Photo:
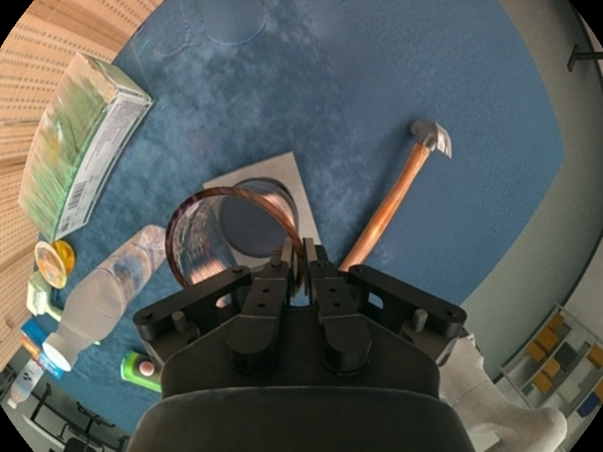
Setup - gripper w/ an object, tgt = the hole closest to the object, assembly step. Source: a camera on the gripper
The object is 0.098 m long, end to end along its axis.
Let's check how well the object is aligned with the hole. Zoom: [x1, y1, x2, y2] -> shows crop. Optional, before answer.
[170, 100, 370, 300]
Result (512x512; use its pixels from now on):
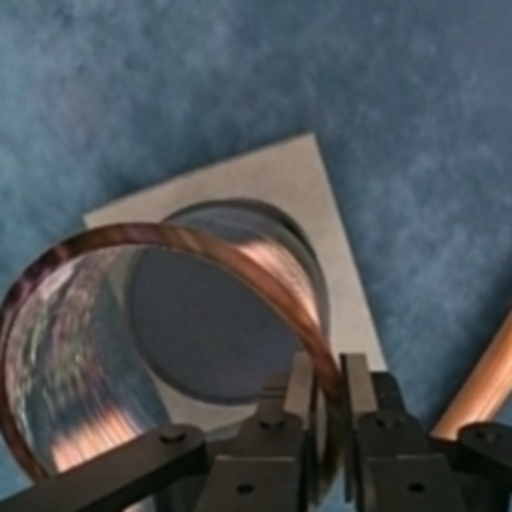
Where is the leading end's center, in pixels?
(225, 306)
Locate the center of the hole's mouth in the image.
(236, 283)
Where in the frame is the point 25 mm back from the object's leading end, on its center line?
(211, 325)
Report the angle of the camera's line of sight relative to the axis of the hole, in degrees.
16.1
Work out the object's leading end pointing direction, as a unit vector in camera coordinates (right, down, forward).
[0.02, -0.29, 0.96]
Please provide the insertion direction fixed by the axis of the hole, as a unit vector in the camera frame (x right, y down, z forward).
[-0.11, -0.33, 0.94]
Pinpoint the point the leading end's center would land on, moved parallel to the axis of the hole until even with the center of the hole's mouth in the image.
(233, 266)
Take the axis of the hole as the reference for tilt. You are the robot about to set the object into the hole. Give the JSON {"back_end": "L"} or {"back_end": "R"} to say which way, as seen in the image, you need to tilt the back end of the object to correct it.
{"back_end": "R"}
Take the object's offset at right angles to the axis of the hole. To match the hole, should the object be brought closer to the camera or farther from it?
Farther
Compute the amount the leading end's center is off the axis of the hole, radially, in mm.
9
